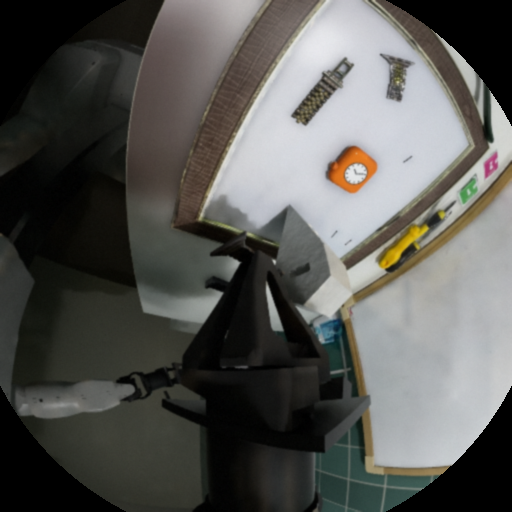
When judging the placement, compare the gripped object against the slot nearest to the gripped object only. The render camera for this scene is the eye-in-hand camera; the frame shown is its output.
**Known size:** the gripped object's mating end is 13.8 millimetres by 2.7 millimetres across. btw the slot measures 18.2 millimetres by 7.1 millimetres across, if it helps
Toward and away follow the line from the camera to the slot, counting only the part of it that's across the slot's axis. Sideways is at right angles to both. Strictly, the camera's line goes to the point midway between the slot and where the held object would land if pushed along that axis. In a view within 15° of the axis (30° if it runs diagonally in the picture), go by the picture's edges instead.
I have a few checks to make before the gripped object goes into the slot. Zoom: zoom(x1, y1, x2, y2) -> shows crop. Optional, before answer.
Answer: zoom(210, 220, 320, 330)
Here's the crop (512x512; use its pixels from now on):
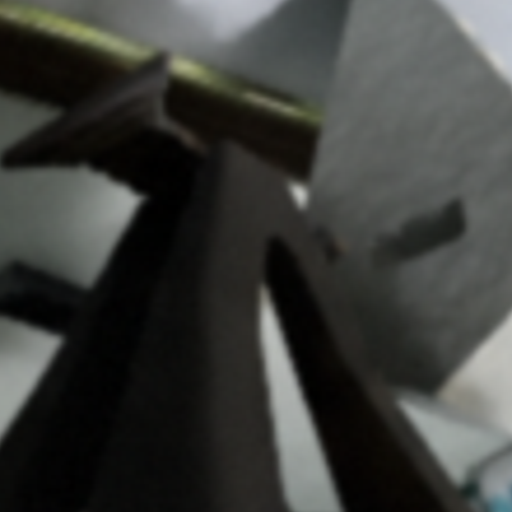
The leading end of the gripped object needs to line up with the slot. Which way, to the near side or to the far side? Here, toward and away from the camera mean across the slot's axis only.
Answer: Near side
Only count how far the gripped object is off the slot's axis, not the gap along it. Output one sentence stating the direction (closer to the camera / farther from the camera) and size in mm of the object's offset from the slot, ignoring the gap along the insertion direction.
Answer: The object is 11.8 mm farther from the camera.
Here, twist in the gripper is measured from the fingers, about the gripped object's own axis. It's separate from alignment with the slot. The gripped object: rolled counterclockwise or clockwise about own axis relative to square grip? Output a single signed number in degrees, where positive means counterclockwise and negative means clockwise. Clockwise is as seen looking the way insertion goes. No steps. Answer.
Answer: -2
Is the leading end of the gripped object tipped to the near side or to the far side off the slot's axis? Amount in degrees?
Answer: Far side, 1°
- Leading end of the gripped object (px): [322, 264]
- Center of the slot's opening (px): [416, 236]
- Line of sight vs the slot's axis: 41°
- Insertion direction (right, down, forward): [0.69, 0.42, 0.59]
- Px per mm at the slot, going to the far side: 4.7
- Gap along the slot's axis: 3.2 mm
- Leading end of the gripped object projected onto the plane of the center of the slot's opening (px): [333, 271]
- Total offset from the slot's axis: 17.0 mm
